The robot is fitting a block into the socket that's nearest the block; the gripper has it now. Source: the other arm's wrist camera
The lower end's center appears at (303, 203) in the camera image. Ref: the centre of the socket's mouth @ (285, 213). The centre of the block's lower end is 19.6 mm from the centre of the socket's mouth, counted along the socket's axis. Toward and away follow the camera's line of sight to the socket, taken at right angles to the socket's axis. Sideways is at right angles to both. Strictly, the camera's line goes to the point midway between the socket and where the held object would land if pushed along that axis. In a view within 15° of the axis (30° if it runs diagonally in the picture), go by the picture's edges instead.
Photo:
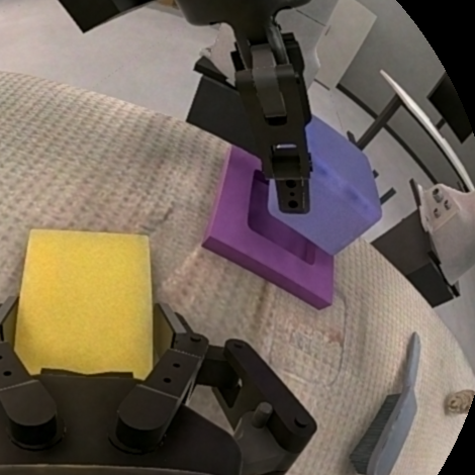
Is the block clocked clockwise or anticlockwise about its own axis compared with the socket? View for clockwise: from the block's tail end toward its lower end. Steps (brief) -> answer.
Across its lower end, its midline runs from (269, 181) to (332, 225)
Matched to the socket, that would run from (269, 182) to (332, 224)
So it's rolled about 2° clockwise
Answer: clockwise
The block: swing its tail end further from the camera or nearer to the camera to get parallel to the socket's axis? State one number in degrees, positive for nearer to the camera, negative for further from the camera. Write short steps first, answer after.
Lower end at (303, 203)
50 mm back along its center line: (341, 163)
If it were straight, that would be at (342, 164)
The difference has a component of 0.2 px further from the camera
At about 0.49 px/mm, that's 0.2 / 0.49 = 0.4 mm
Its tail end leans asin(0.4 / 50) = 0° that way
Answer: 0
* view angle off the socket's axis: 53°
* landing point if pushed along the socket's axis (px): (289, 216)
